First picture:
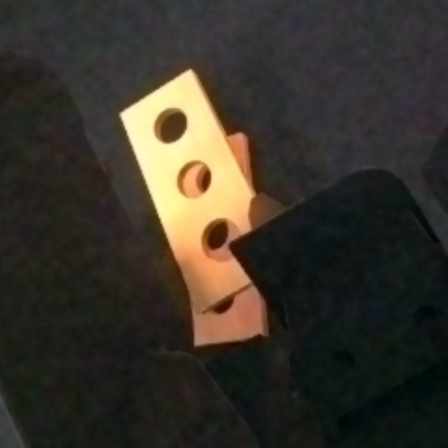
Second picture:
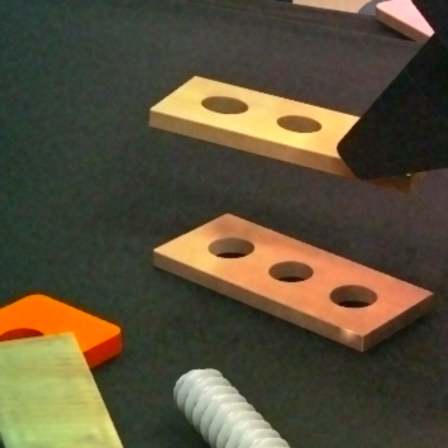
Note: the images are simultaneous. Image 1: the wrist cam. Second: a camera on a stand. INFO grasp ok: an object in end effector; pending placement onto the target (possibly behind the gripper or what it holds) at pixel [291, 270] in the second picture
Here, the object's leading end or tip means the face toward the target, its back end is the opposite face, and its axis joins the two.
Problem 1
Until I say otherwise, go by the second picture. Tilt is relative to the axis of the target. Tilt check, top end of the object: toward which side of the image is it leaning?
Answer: Right

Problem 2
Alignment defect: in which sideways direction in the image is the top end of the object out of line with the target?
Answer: Right

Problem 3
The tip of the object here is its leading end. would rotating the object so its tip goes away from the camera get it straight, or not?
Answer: yes

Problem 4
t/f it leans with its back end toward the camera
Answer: false

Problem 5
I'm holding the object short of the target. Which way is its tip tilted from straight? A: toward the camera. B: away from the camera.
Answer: A

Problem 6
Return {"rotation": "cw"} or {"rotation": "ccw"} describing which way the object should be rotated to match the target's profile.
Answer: {"rotation": "cw"}

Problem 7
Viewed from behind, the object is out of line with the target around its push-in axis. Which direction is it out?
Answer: Counterclockwise

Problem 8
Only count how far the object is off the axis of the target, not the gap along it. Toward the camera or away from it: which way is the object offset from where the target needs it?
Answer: Away

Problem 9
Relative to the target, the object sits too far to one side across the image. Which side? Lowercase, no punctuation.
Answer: right

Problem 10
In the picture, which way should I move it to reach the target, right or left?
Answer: left

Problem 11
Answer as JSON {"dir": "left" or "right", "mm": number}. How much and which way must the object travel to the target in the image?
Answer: {"dir": "left", "mm": 1.0}
